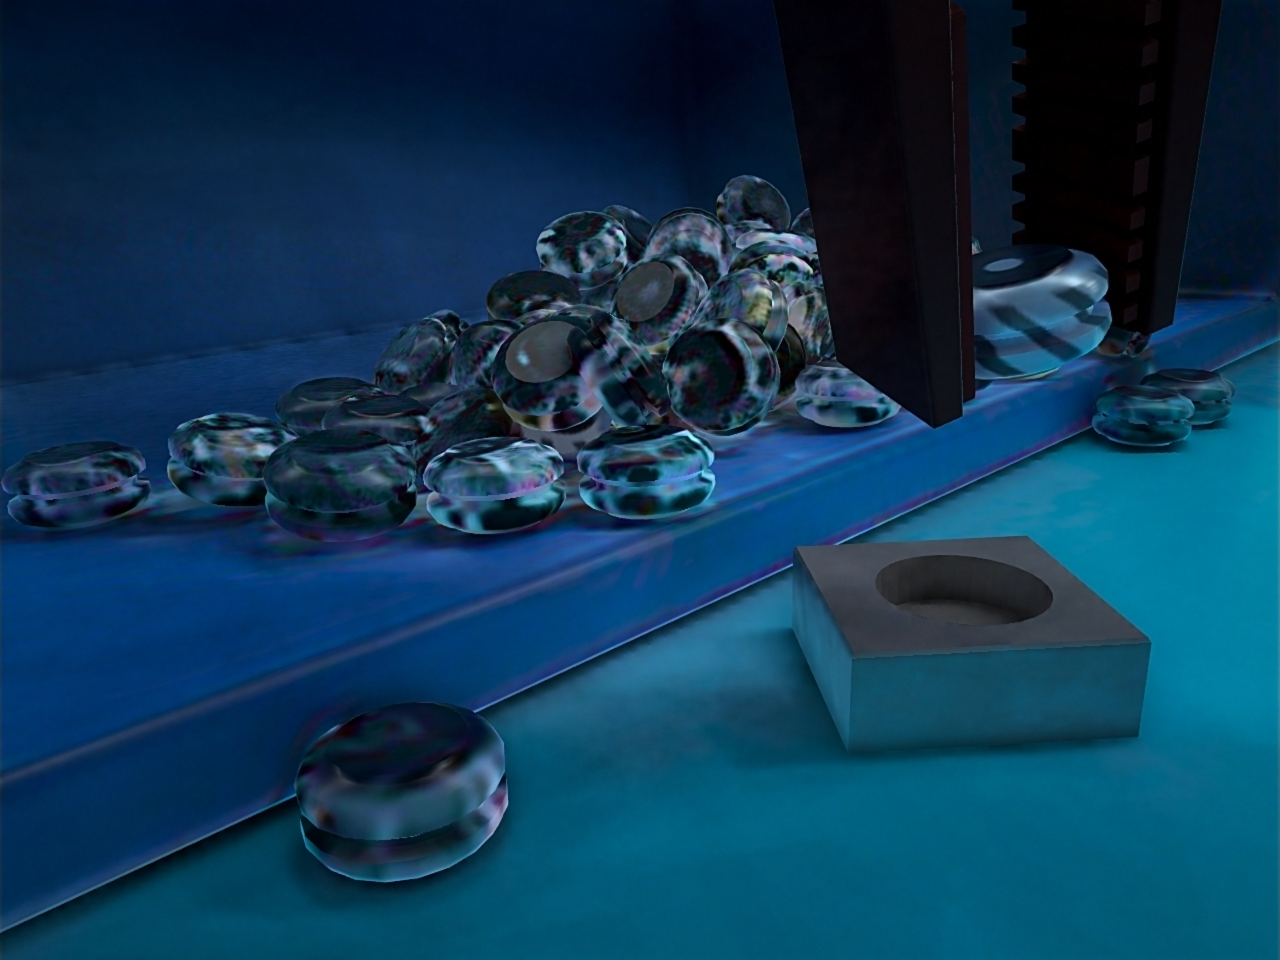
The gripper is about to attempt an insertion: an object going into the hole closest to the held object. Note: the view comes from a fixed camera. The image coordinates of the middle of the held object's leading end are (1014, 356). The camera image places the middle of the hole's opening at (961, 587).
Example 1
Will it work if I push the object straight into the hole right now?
No. Swing the object's rear end 11 degrees right and 11 degrees away from the camera, pivoting on its lower end. Shift the object 4 mm left. Then slide it straight in.

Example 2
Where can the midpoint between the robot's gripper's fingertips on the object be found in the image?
(997, 336)

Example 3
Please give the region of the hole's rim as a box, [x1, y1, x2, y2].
[875, 555, 1053, 624]

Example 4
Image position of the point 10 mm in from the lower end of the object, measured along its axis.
(1005, 280)

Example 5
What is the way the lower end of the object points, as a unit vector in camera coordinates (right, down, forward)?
[0.27, 0.87, 0.40]

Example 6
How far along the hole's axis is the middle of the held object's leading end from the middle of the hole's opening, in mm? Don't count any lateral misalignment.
32 mm

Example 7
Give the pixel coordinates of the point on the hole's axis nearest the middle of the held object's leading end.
(979, 354)

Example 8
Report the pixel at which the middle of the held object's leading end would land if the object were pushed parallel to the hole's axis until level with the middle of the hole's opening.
(994, 591)

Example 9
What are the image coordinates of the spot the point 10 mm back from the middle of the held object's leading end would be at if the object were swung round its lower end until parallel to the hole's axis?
(1021, 275)
